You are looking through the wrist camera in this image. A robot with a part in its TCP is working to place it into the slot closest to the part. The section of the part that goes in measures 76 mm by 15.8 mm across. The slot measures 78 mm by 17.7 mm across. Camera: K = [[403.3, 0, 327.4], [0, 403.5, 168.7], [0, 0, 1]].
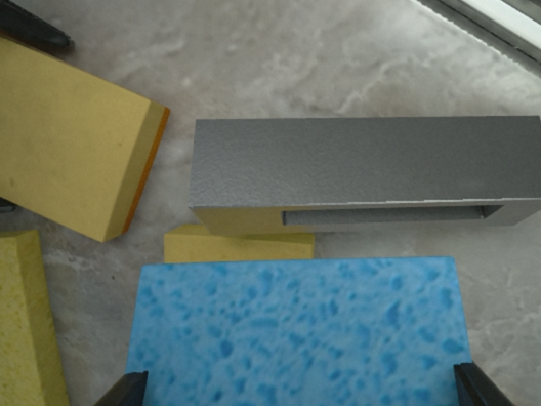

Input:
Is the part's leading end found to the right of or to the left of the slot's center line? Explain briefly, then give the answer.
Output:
Leading end at (301, 261), slot at (390, 215)
Gap along the axis ≈ 21.4 mm
Pushed straight in, it lands at (299, 184)
Its miss has a component of 86.4 px to the left
Scale that way ≈ 3.12 px/mm
Offset = 86.4 / 3.12 = 27.7 mm
Answer: Left
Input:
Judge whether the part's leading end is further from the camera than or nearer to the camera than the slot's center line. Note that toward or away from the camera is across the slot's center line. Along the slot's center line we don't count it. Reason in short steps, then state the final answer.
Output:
Leading end at (301, 261), slot at (390, 215)
Gap along the axis ≈ 21.4 mm
Pushed straight in, it lands at (299, 184)
Its miss has a component of 36.6 px nearer to the camera
Scale that way ≈ 1.01 px/mm
Offset = 36.6 / 1.01 = 36.2 mm
Answer: Nearer
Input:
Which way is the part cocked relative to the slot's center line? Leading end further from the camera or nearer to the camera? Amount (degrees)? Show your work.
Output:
If it were straight, the part would be seen about 79° from end-on
It's seen about 79° from end-on
Its rear end leans 79 - 79 = 0°
Answer: 0°
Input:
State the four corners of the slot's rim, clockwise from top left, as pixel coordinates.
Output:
(280, 210), (506, 204), (484, 219), (282, 225)
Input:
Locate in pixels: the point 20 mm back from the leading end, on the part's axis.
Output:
(302, 345)
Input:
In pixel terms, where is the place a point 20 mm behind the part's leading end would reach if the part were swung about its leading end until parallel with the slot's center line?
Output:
(303, 345)
